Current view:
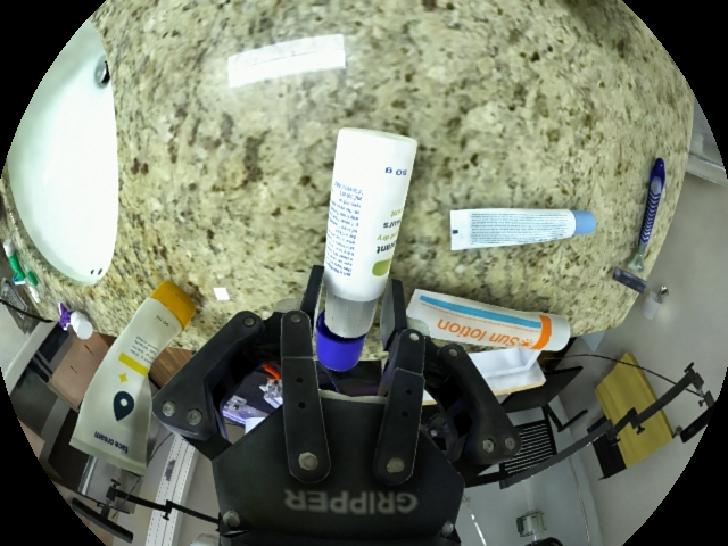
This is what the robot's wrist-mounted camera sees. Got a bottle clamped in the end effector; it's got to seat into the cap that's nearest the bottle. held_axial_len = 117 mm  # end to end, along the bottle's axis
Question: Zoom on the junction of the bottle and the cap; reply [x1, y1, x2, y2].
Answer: [230, 130, 500, 400]
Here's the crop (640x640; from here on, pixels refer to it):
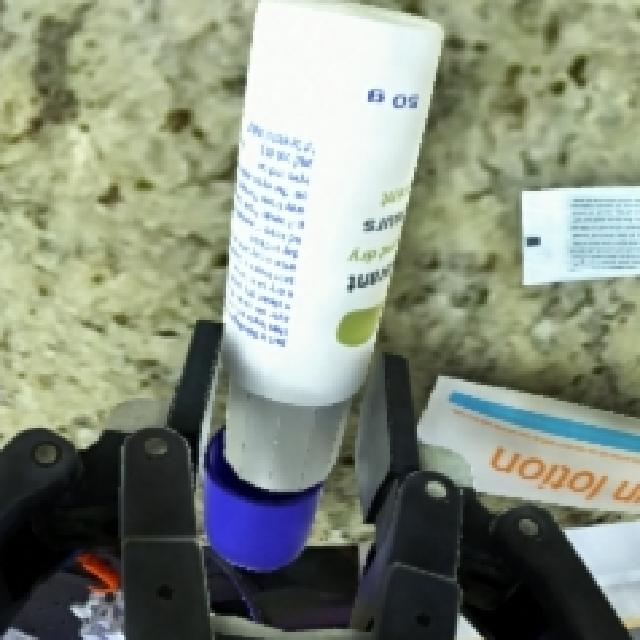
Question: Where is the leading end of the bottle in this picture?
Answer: [280, 448]
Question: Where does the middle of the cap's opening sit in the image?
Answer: [267, 458]
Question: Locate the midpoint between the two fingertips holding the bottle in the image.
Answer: [294, 366]
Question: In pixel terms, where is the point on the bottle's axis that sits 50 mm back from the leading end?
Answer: [304, 301]
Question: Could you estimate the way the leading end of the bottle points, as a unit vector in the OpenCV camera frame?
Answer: [-0.15, 0.80, 0.58]
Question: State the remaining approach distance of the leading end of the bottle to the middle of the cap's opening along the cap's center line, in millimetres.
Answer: 7.2 mm
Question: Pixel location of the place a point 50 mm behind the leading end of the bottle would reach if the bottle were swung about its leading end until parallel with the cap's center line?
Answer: [306, 299]
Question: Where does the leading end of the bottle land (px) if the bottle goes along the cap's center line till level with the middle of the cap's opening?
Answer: [277, 465]
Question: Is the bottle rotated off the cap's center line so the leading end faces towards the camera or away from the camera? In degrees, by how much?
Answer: Away, 1°
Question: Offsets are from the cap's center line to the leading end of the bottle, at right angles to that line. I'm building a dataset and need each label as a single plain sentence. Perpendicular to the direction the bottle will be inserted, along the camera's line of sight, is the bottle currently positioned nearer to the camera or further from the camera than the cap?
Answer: It is positioned nearer to the camera.
